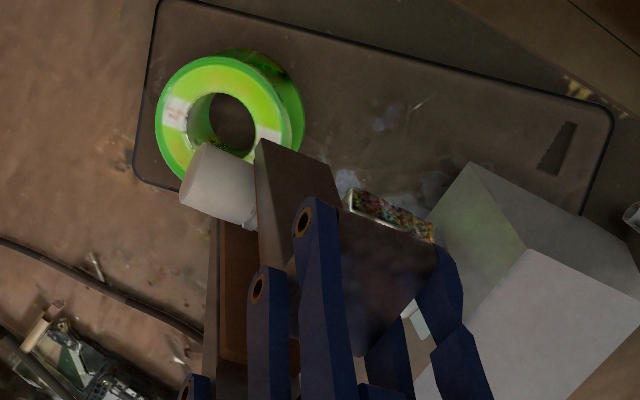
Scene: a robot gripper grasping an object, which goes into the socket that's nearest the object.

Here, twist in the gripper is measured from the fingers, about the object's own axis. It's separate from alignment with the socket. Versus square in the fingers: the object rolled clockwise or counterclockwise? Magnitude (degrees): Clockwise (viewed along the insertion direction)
Clockwise, 11°

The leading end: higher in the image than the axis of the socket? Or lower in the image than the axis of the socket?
Higher

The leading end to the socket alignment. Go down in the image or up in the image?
Down
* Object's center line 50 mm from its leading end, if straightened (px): (277, 211)

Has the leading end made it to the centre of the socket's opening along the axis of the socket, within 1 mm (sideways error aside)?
Yes
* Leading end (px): (421, 273)
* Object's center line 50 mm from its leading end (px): (273, 211)

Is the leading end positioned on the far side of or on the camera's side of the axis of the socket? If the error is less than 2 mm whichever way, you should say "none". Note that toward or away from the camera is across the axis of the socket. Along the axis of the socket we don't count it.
Far side

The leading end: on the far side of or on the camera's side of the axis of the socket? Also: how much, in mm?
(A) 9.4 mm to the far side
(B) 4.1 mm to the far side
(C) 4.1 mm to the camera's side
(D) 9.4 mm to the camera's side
B

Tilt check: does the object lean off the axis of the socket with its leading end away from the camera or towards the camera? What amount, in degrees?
Towards, 4°

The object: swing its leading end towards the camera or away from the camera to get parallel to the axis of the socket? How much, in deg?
Away, 4°
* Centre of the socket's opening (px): (428, 284)

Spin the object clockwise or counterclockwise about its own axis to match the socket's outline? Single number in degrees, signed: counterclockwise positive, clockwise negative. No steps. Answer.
17

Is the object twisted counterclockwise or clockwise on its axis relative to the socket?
Clockwise
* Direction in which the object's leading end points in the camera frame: [0.87, 0.38, 0.32]
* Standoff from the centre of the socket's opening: 0.9 mm
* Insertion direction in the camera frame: [0.84, 0.38, 0.38]
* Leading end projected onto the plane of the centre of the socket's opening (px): (423, 274)
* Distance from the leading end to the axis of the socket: 4.7 mm
